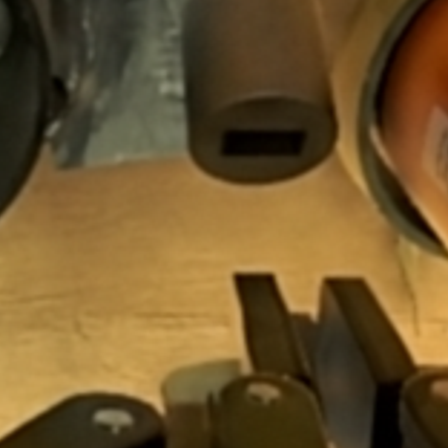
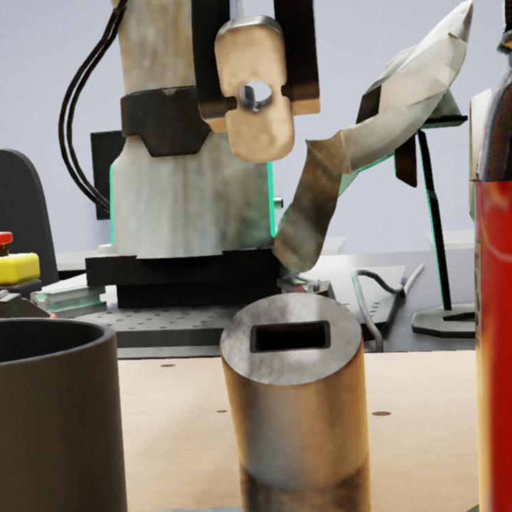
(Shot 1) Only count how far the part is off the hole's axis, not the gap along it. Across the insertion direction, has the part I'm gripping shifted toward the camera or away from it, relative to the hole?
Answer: It has shifted toward the camera.
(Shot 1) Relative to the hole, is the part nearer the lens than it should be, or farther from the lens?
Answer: Nearer
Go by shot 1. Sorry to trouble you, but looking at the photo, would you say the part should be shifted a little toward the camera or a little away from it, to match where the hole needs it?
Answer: away
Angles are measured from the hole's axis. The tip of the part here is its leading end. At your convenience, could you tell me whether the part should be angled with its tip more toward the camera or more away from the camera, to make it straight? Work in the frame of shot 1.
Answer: Toward
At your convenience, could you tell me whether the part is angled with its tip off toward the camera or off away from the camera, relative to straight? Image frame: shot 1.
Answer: Away
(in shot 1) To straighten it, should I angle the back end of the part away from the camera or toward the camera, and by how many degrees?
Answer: Away from the camera, 6 degrees
